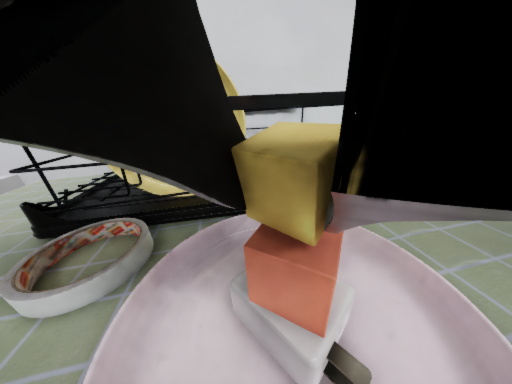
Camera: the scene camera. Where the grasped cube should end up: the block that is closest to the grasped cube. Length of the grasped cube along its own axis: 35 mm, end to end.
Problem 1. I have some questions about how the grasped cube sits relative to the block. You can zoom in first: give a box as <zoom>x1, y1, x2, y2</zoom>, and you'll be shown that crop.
<zoom>200, 90, 420, 310</zoom>
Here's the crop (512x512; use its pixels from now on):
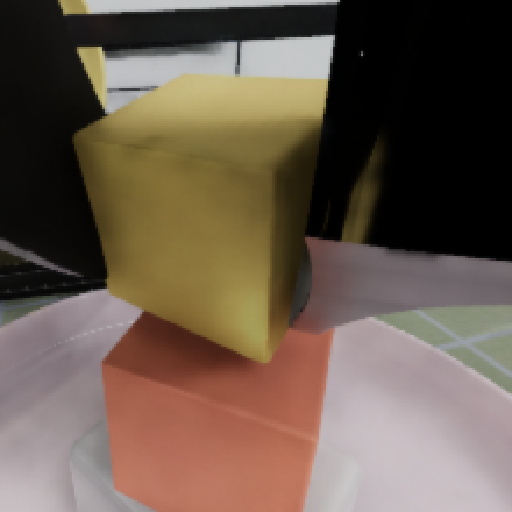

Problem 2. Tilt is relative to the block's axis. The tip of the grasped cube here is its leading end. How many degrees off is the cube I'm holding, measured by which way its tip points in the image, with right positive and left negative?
4°

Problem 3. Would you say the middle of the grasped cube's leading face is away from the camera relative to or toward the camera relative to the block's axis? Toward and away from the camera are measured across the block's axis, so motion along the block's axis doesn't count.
away

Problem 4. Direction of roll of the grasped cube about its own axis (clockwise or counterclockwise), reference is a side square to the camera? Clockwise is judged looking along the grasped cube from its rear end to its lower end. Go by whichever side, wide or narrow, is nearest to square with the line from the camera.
clockwise

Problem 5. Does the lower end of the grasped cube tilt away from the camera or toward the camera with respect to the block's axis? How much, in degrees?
away, 11°

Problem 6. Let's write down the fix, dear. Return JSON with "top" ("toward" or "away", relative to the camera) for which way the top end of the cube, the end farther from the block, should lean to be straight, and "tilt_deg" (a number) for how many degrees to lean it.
{"top": "away", "tilt_deg": 11}

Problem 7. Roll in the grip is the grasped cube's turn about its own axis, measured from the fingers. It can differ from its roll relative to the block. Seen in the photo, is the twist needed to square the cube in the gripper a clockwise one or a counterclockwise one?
It's a counterclockwise twist.

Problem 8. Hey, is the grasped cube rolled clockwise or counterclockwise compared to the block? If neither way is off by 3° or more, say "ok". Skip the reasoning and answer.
clockwise

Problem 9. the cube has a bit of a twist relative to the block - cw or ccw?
cw

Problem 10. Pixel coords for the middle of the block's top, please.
[227, 330]

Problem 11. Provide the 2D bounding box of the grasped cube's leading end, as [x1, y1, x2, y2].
[107, 213, 336, 369]

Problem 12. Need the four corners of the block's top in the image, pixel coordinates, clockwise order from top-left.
[176, 269], [339, 303], [320, 440], [97, 362]

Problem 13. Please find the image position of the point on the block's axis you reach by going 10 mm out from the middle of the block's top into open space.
[230, 285]

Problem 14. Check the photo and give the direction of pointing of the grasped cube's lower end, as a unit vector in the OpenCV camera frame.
[0.16, 0.81, 0.57]

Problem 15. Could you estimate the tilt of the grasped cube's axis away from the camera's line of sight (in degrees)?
49°

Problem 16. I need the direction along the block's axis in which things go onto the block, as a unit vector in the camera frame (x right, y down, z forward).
[0.05, 0.90, 0.43]

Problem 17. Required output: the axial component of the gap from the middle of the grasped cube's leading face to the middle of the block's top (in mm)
6 mm

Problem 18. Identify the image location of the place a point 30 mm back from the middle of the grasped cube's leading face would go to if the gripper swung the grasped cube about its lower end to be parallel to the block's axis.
[229, 124]

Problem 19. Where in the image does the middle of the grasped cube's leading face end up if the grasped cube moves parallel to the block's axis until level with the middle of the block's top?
[221, 297]
